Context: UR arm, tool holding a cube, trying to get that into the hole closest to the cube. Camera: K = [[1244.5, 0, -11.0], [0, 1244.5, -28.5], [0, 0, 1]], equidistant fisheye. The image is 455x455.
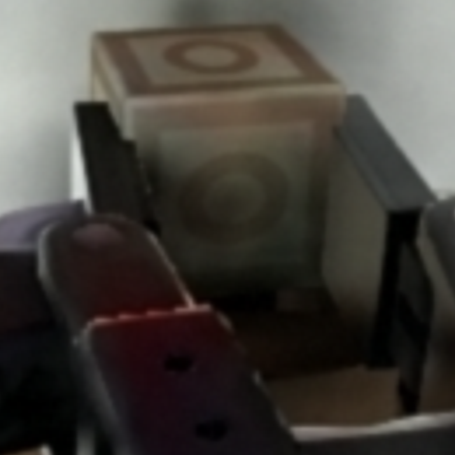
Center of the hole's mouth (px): (198, 269)
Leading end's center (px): (203, 249)
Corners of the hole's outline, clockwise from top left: (90, 231), (282, 234), (321, 310), (97, 308)
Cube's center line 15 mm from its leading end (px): (207, 152)
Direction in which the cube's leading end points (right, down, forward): [0.02, 0.97, 0.25]
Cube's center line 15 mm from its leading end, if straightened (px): (211, 148)
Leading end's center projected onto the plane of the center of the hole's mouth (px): (201, 270)
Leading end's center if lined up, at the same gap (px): (199, 248)

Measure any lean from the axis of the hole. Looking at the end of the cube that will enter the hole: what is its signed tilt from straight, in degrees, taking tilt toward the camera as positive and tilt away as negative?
-7°

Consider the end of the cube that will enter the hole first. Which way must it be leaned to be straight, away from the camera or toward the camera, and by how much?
Toward the camera, 7°

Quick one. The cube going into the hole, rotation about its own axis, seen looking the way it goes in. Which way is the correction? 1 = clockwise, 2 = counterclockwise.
1

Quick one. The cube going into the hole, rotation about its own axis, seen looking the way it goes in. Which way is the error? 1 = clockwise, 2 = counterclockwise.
2

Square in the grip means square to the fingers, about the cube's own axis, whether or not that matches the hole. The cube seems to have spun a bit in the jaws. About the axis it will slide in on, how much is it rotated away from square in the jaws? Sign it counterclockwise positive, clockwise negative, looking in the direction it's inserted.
4°

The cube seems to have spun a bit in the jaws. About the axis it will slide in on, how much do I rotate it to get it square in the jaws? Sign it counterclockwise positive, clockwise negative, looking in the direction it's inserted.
-4°
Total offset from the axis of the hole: 0.6 mm
